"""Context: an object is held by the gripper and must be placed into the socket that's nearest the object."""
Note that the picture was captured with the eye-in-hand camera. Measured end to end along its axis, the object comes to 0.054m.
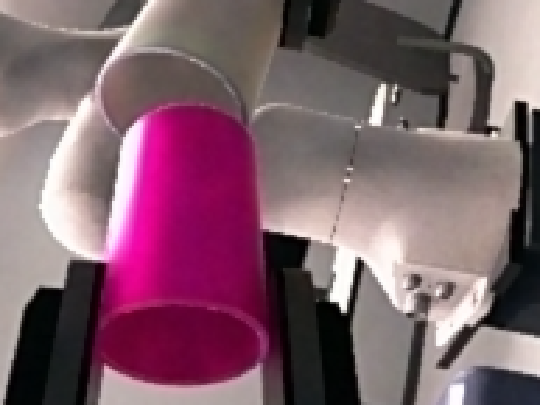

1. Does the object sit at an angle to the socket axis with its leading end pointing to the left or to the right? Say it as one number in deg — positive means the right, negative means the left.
-15

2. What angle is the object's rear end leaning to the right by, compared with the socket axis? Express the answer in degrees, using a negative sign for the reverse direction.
+15

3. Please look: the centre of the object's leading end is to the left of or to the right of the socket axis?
right

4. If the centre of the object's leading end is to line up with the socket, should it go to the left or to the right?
left

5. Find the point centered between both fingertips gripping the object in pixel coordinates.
(186, 320)

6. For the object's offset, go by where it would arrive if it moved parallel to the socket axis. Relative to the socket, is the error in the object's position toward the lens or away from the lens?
Away from the lens

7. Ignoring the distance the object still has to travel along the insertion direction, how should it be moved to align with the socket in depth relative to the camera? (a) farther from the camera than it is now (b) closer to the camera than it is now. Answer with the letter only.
b

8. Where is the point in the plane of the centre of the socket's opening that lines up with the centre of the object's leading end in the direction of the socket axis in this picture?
(194, 131)

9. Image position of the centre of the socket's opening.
(170, 110)

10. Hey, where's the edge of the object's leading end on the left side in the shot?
(131, 129)

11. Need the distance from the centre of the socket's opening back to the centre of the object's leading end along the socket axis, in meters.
0.0038

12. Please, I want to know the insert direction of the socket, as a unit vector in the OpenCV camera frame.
[0.33, -0.61, 0.72]

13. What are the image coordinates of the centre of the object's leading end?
(189, 143)
